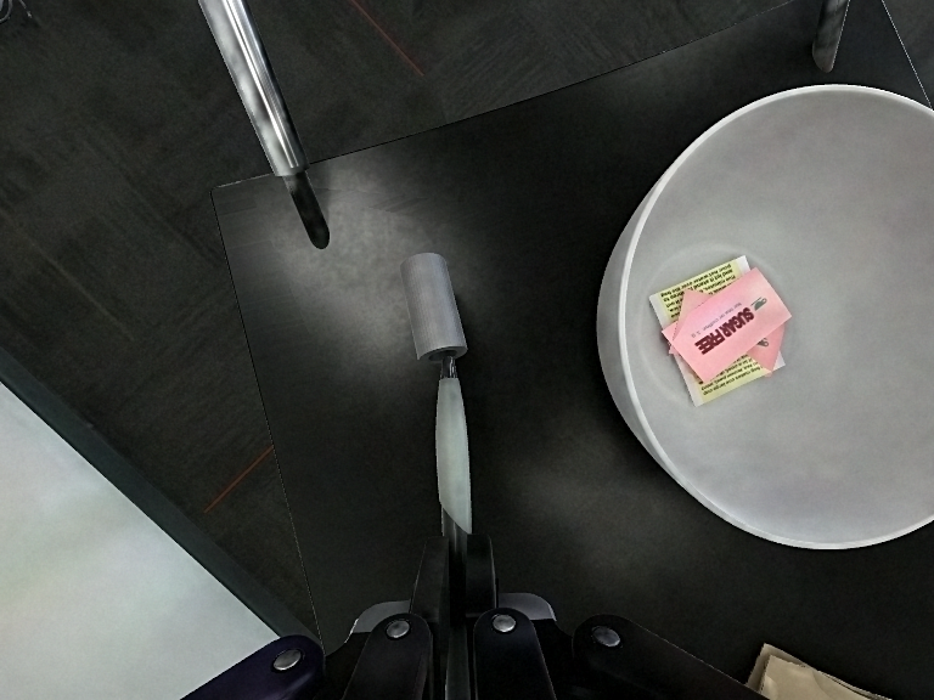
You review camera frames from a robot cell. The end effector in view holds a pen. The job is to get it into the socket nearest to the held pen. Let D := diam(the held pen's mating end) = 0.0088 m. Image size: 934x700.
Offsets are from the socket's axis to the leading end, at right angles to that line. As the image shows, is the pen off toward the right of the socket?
Yes

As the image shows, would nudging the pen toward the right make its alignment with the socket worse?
Yes

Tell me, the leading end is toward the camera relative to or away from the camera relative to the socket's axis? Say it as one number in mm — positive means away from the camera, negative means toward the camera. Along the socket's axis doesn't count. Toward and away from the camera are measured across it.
-0.2

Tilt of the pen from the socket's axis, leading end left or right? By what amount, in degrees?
right, 10 deg

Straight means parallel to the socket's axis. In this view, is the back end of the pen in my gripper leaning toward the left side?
Yes
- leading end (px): [448, 357]
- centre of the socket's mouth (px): [443, 355]
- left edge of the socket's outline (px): [428, 358]
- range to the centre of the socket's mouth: 13.1 cm
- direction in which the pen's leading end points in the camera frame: [-0.06, -0.95, 0.30]
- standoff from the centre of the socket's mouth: 1.3 mm
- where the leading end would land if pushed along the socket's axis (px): [447, 354]
